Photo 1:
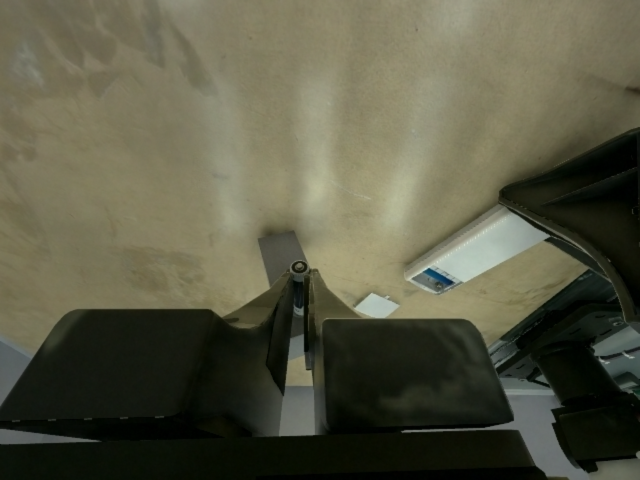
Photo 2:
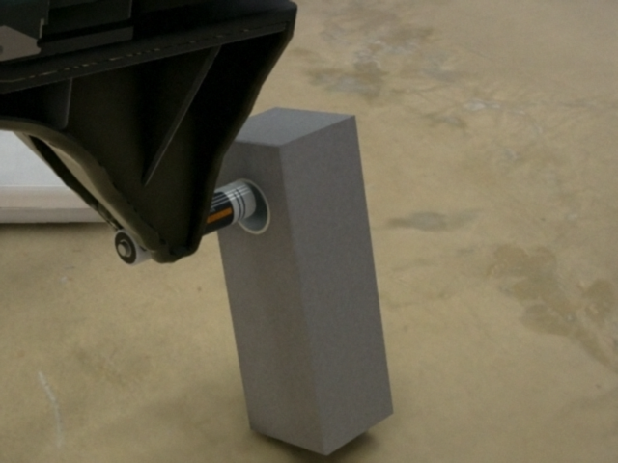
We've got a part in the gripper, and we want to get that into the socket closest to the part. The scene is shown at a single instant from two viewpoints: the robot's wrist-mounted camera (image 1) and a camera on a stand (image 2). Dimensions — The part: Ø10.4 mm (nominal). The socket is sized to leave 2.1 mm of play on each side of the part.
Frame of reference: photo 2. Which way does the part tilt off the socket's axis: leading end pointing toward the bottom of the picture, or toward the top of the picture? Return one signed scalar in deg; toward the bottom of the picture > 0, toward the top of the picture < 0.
0

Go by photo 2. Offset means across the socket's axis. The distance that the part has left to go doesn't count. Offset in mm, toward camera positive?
1.0 mm

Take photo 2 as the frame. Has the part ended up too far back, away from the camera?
No
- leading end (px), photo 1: [302, 308]
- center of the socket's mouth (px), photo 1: [300, 306]
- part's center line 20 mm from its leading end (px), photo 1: [301, 291]
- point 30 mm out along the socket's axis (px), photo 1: [298, 278]
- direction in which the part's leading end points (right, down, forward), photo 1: [-0.01, 0.72, 0.69]
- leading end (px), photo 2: [244, 198]
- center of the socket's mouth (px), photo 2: [249, 206]
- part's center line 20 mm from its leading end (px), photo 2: [190, 220]
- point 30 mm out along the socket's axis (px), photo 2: [168, 241]
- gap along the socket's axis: 1.4 mm
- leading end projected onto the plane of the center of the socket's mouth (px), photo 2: [247, 196]
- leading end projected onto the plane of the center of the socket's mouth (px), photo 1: [302, 309]

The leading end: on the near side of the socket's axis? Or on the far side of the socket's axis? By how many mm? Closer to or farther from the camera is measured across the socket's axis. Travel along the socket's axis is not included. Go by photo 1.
near side, 2.8 mm

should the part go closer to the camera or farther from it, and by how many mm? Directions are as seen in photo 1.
farther from the camera, 2.8 mm
